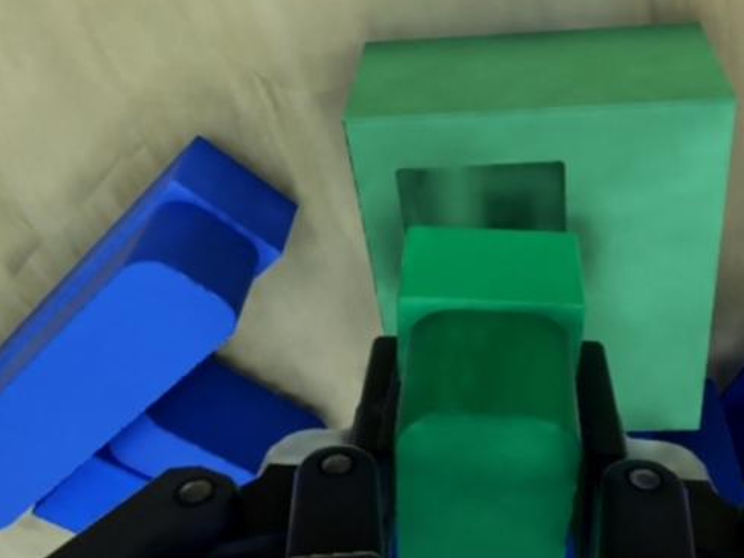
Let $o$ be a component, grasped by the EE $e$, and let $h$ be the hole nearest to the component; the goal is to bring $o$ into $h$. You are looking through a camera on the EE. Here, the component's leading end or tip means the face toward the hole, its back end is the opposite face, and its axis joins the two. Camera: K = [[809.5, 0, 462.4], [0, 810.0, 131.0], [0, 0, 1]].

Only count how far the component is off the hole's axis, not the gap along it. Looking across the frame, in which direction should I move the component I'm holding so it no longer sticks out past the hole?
To the right.
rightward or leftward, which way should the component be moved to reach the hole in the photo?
rightward
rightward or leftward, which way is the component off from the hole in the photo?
leftward
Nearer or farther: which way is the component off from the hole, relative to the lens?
Farther
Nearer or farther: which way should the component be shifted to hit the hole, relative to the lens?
Nearer
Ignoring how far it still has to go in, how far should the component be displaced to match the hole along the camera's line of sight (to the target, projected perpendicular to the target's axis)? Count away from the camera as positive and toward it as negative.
-1.7 mm
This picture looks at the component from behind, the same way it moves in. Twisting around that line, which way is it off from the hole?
Clockwise.
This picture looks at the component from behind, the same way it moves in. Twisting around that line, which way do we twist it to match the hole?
Counterclockwise.
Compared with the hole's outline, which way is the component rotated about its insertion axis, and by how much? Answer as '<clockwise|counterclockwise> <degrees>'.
clockwise 6
